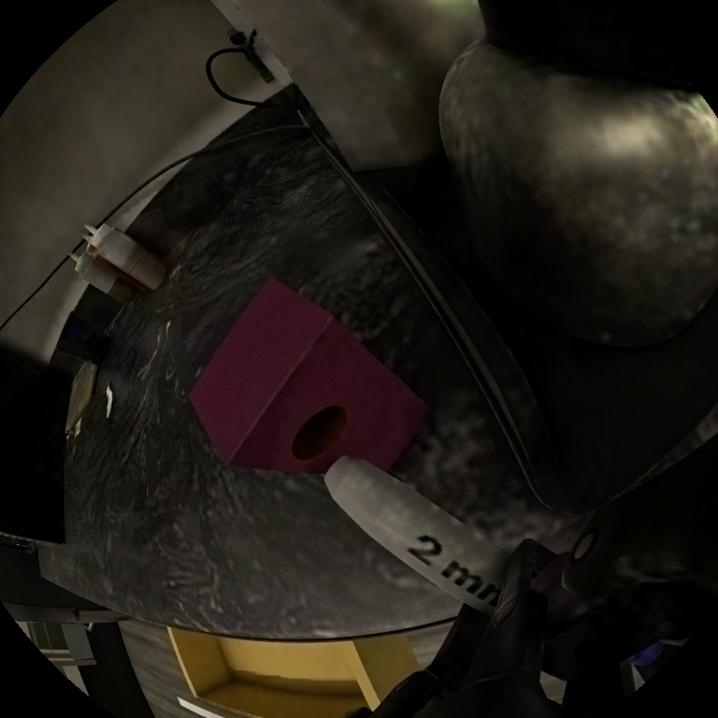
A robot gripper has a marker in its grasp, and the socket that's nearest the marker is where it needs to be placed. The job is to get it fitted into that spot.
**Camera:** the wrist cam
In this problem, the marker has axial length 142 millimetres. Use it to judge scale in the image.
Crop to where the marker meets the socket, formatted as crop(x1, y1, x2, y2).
crop(210, 330, 530, 650)
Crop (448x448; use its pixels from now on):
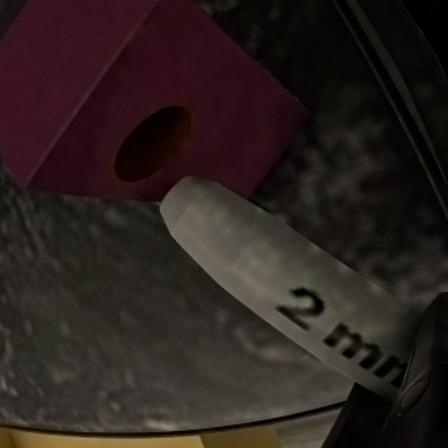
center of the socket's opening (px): (154, 145)
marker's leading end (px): (174, 193)
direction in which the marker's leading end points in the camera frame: [-0.77, -0.48, 0.42]
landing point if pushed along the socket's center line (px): (150, 167)

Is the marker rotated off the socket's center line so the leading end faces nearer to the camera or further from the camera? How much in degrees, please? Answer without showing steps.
nearer, 7°

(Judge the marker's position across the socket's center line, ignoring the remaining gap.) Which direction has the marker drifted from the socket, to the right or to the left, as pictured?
It has drifted to the left.

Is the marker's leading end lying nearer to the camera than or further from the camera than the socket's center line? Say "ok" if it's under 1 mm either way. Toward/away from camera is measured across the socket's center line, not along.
further

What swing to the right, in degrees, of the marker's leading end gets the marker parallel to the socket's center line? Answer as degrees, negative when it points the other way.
+6

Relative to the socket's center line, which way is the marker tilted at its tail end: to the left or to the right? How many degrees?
right, 6°
